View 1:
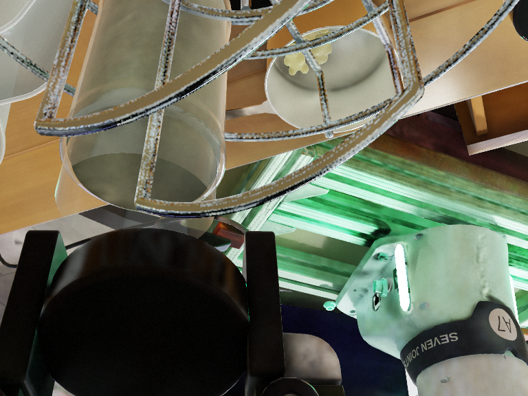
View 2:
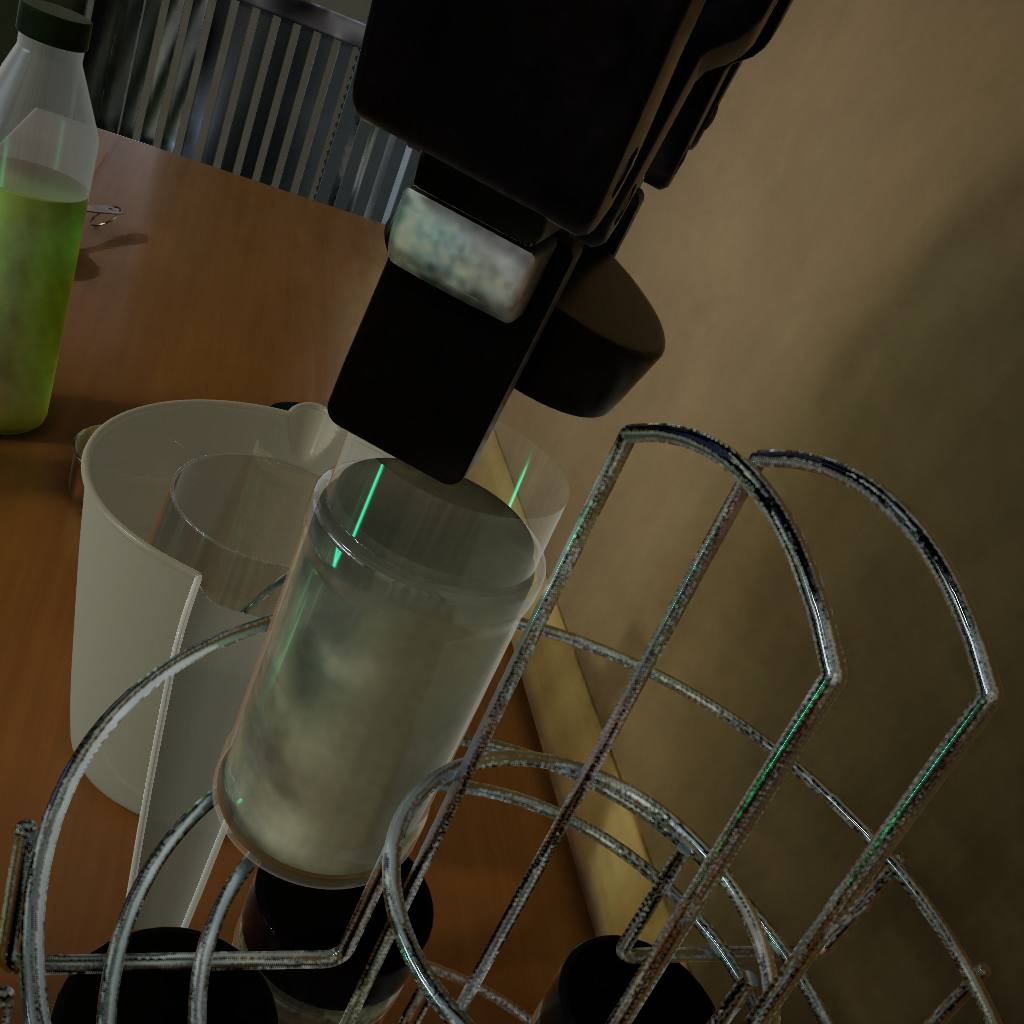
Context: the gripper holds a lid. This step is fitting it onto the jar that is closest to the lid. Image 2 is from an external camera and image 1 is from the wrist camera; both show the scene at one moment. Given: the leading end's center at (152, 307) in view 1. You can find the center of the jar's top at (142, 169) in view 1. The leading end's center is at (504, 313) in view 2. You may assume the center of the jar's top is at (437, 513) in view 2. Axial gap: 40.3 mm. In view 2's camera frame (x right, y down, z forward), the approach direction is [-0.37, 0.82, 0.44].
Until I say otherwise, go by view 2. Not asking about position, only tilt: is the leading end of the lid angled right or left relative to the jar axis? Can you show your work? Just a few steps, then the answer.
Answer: Leading end at (504, 313)
10 mm back along its center line: (544, 264)
If it were straight, that would be at (528, 253)
The difference has a component of 19.4 px right
At about 6.66 px/mm, that's 19.4 / 6.66 = 2.9 mm
Its back end leans asin(2.9 / 10) = 17° that way, so its leading end points left
Answer: Left
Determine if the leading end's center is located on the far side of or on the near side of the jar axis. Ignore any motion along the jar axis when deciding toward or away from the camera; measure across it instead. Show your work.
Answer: View 2: leading end at (504, 313), jar at (437, 513)
View 1: leading end at (152, 307), jar at (142, 169)
Let g be the gap along the axis, d the offset away from view 2's camera, and s the offset to the right in view 2
s ≈ -2.2 mm
In view 2 it looks 32.7 mm out along the axis: 0.89 g + 0.46 d = 32.7
In view 1 it looks 6.9 mm across the axis (right is positive): -0.94 d - 0.34 s = 6.9
Solving: g = 40.1 mm, d = -6.5 mm
Answer: Near side
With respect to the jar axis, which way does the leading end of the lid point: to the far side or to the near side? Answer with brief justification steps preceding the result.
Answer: If it were straight, the lid would be seen about 74° from end-on
It's seen about 70° from end-on
Its back end leans 74 - 70 = 4° to the near side, so its leading end points to the far side
Answer: Far side
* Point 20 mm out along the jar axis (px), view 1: (132, 230)
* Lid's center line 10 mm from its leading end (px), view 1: (147, 340)
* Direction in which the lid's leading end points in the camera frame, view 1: [-0.06, -0.55, 0.83]
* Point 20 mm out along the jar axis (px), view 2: (477, 416)
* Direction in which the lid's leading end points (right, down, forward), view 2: [-0.61, 0.64, 0.46]
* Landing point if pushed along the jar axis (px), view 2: (419, 525)
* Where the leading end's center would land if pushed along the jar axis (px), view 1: (168, 173)
